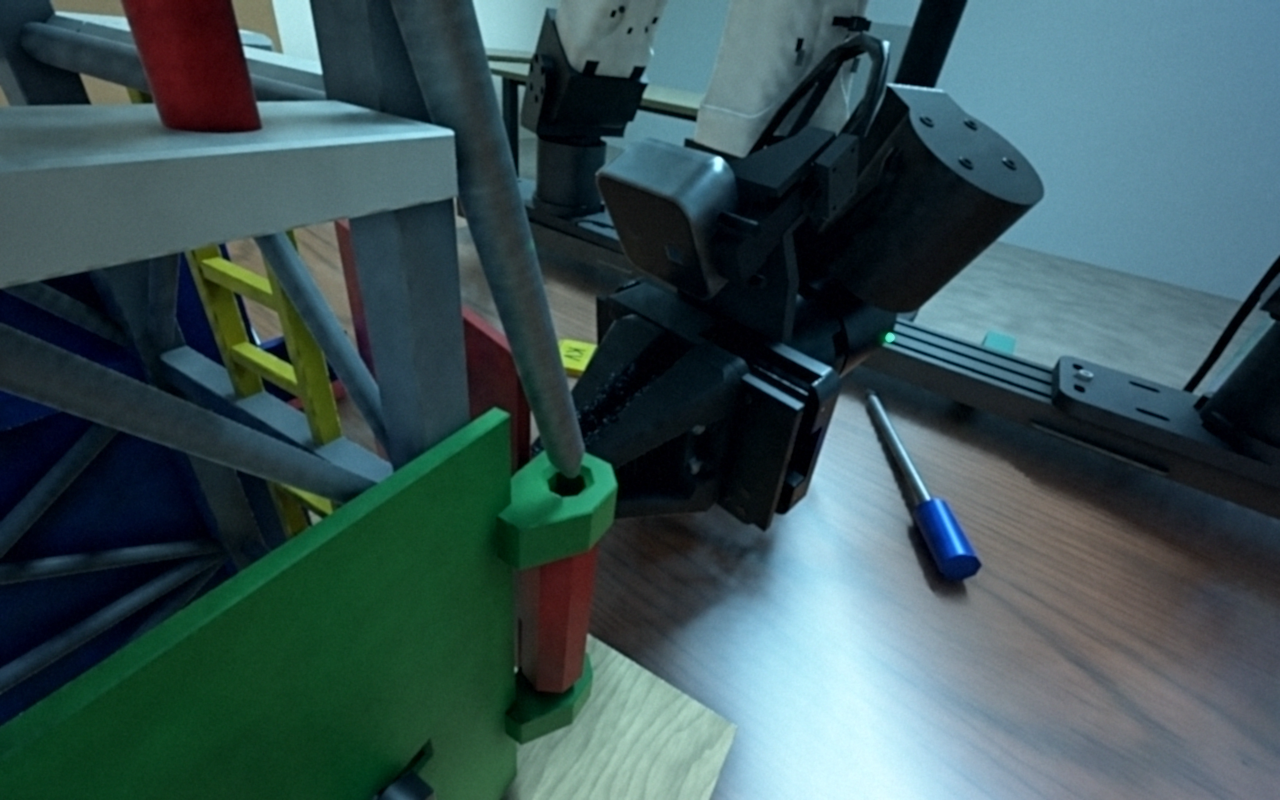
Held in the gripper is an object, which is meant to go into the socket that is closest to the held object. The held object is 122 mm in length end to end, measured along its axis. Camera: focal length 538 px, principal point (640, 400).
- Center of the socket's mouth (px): (567, 478)
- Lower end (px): (572, 473)
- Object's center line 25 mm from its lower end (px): (541, 368)
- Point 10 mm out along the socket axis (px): (569, 433)
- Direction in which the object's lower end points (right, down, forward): [0.07, 0.66, 0.75]
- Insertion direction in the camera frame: [-0.12, 0.83, 0.55]
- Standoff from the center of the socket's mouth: 4 mm
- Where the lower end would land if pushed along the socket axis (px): (570, 490)
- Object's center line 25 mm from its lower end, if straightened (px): (580, 341)
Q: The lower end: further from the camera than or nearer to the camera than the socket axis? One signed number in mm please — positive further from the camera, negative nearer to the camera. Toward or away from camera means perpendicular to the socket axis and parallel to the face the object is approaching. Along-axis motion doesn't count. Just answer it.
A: -3
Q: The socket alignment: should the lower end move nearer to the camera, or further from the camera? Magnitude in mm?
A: 3 mm further
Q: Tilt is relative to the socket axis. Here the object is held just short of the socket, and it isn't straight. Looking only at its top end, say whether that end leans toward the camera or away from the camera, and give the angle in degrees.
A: Toward the camera, 15°
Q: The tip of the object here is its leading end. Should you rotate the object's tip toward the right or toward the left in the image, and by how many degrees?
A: Toward the left, 12°
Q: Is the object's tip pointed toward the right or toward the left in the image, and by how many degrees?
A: Toward the right, 12°
